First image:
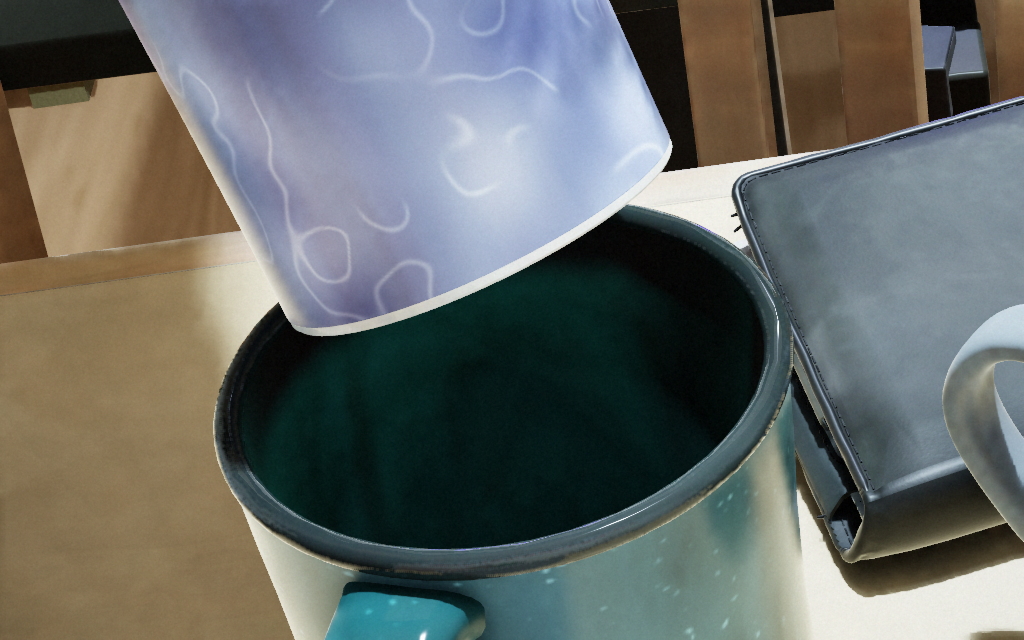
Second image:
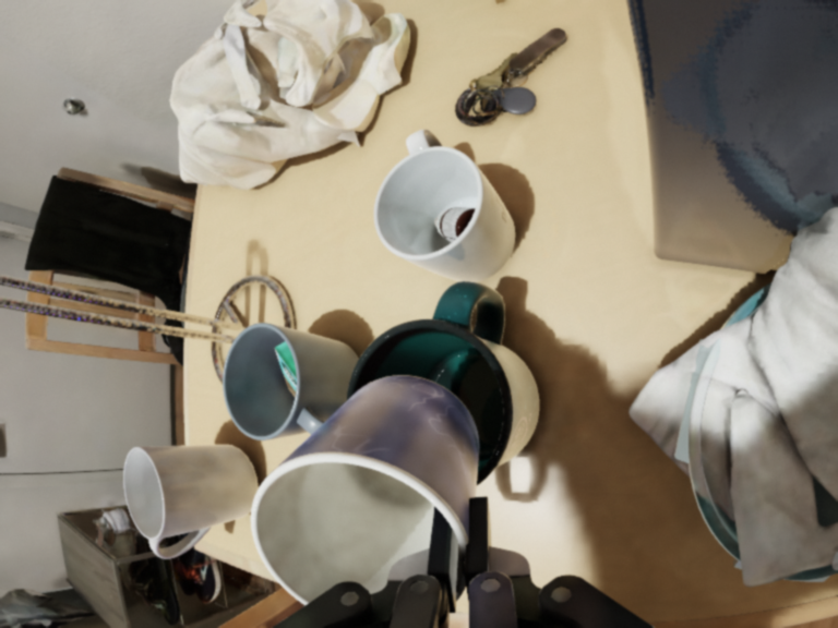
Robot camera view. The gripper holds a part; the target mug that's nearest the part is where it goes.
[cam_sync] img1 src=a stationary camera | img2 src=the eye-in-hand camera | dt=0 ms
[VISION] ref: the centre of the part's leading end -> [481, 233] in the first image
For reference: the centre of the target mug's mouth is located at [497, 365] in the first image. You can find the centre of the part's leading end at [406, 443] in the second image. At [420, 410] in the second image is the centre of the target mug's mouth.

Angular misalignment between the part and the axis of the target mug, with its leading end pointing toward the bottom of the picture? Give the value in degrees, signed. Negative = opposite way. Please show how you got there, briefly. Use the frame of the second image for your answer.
Leading end at [406, 443]
50 mm back along its center line: [383, 492]
If it were straight, that would be at [348, 456]
The difference has a component of 40.5 px toward the bottom of the picture
At about 2.34 px/mm, that's 40.5 / 2.34 = 17.3 mm
Its back end leans asin(17.3 / 50) = 20° that way, so its leading end points toward the top of the picture
Final answer: -20

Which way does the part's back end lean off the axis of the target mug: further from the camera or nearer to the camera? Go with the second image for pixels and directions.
nearer
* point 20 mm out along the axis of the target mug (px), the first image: [476, 275]
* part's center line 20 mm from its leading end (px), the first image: [433, 133]
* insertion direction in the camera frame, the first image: [0.17, 0.79, 0.59]
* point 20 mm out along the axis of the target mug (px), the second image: [402, 412]
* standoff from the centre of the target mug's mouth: 17.3 mm
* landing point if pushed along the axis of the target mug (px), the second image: [422, 439]
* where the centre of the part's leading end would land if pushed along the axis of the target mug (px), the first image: [498, 309]

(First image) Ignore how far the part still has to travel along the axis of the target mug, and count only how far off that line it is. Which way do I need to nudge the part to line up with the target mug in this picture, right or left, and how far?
Left, 2.5 mm

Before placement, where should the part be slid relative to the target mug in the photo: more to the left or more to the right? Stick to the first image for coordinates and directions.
It should be slid more to the left.
